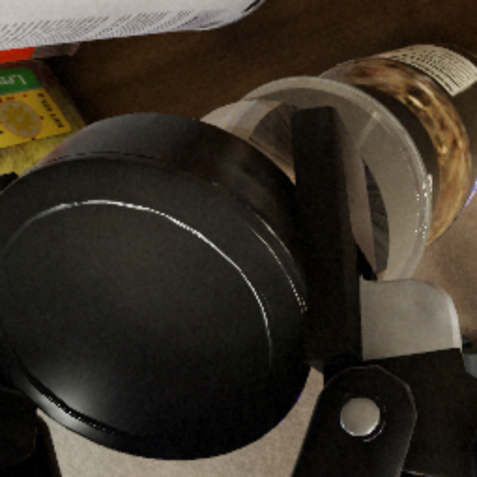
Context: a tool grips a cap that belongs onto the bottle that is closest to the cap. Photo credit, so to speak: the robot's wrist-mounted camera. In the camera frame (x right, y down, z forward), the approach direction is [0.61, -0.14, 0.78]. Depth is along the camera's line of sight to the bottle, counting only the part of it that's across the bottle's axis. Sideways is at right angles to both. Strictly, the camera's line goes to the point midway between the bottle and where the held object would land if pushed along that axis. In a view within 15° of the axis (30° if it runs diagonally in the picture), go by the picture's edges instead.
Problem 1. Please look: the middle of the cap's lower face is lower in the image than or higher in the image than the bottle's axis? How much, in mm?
higher, 3.1 mm
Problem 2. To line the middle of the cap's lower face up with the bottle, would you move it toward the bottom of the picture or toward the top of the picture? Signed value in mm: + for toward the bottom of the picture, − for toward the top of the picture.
3.1
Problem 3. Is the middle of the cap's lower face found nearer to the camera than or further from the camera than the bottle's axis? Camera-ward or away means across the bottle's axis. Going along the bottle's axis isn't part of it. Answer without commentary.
further
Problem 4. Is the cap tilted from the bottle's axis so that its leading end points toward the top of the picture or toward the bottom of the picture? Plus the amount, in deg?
up, 17 degrees
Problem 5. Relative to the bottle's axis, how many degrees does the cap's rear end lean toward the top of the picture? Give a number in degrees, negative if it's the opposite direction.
-17
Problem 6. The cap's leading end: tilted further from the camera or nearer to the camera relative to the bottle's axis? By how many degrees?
further, 10 degrees
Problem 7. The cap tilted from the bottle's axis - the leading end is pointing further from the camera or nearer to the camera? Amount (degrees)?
further, 10 degrees
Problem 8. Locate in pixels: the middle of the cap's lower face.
[166, 265]
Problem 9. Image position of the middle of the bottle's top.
[305, 204]
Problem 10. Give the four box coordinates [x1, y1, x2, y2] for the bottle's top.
[200, 78, 427, 321]
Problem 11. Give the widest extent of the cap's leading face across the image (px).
317 px
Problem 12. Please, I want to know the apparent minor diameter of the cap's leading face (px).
260 px
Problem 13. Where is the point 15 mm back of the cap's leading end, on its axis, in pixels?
[135, 316]
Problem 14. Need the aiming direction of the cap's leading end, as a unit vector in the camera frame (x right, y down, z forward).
[0.32, -0.29, 0.90]
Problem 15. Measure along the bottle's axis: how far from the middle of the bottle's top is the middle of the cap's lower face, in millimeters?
40.1 mm
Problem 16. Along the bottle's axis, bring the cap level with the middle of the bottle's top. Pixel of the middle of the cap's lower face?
[280, 201]
